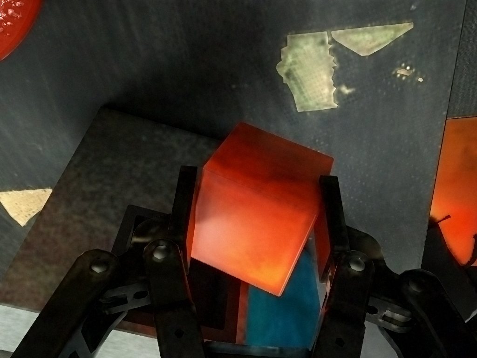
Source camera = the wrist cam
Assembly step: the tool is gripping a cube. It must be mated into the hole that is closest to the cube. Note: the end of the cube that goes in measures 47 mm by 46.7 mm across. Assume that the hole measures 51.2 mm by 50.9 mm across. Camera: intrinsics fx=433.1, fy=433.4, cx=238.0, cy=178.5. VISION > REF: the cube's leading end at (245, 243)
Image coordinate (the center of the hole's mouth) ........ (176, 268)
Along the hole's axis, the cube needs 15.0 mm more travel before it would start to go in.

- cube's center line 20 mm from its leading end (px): (257, 211)
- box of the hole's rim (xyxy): [105, 214, 234, 330]
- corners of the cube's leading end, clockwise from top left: (217, 198), (300, 234), (279, 298), (180, 254)
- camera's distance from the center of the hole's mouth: 20.8 cm
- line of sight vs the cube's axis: 49 degrees
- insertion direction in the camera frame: [-0.29, 0.70, 0.66]
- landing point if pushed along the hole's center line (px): (236, 261)
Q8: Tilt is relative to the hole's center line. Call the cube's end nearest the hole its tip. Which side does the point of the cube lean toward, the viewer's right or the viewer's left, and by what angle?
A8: The viewer's right, 4°
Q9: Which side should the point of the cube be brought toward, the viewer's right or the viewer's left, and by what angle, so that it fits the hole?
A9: The viewer's left, 4°
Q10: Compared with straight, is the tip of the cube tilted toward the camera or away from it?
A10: The tip is tilted 7° toward the camera.
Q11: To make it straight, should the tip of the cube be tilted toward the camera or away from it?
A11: The tip should be tilted 7° away from the camera.
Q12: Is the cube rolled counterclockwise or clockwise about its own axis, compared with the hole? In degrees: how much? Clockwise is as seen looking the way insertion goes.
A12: 16 degrees clockwise
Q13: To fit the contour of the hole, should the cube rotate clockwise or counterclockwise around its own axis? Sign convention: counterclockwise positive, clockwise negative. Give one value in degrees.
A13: 16
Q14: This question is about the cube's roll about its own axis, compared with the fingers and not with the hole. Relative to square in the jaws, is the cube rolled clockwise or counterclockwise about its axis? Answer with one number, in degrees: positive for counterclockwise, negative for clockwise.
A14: -17
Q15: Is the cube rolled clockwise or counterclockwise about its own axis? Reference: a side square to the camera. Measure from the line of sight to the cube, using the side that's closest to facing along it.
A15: clockwise
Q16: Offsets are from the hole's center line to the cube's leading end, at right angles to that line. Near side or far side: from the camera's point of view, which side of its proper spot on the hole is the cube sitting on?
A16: Far side
